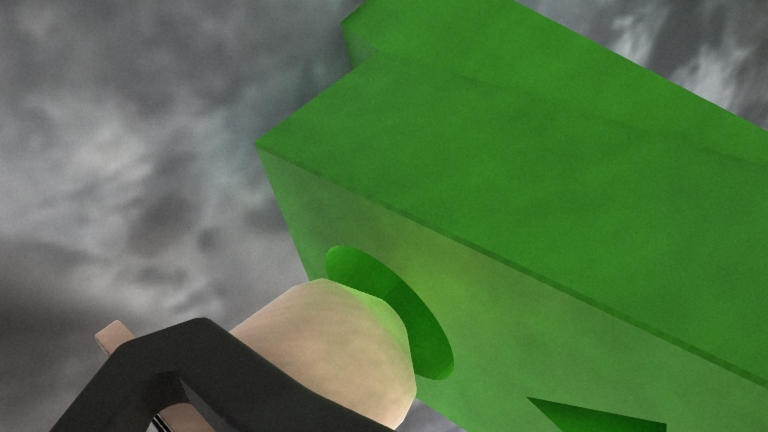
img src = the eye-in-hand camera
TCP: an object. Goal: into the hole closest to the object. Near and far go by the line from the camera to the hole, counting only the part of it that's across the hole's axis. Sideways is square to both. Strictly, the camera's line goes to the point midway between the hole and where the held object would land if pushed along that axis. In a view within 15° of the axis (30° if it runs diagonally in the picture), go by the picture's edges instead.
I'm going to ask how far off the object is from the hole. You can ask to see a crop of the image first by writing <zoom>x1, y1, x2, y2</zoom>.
<zoom>210, 112, 530, 432</zoom>
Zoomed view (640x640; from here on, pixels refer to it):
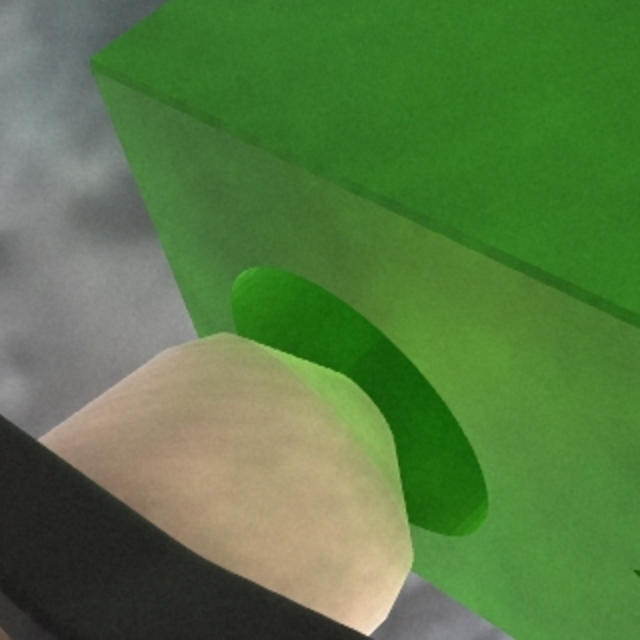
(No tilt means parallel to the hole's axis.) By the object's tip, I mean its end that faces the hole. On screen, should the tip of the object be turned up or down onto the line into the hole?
up
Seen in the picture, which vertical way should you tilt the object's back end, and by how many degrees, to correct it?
Down, 4°
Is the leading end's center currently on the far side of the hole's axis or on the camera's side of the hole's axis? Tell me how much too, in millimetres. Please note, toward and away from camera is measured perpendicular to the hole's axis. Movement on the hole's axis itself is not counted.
3.8 mm to the camera's side
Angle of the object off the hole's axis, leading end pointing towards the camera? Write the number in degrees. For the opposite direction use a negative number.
3
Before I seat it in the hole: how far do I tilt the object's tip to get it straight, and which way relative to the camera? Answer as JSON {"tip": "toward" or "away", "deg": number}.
{"tip": "away", "deg": 3}
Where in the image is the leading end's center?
[358, 411]
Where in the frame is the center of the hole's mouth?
[353, 404]
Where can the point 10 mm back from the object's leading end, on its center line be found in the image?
[277, 480]
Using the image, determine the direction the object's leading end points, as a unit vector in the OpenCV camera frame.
[0.73, -0.56, 0.40]
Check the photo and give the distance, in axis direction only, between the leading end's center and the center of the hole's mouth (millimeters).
1.6
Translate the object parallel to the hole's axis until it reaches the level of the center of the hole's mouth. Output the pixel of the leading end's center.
[370, 400]
